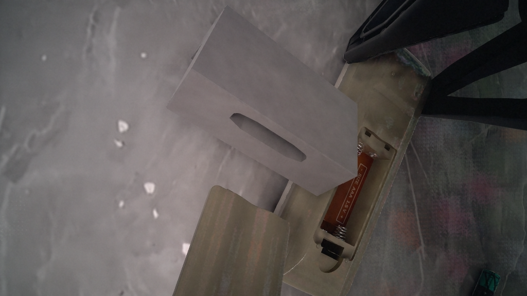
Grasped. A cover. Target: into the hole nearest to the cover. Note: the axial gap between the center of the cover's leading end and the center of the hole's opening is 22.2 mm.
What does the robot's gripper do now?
It's lined up and straight, so guide it straight in.
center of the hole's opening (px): [269, 138]
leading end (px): [253, 201]
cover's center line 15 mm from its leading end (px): [240, 256]
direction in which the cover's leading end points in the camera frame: [0.18, -0.75, 0.64]
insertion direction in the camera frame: [0.19, -0.75, 0.63]
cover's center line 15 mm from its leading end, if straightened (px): [240, 256]
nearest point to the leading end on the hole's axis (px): [255, 200]
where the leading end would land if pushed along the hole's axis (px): [268, 139]
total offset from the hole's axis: 0.4 mm
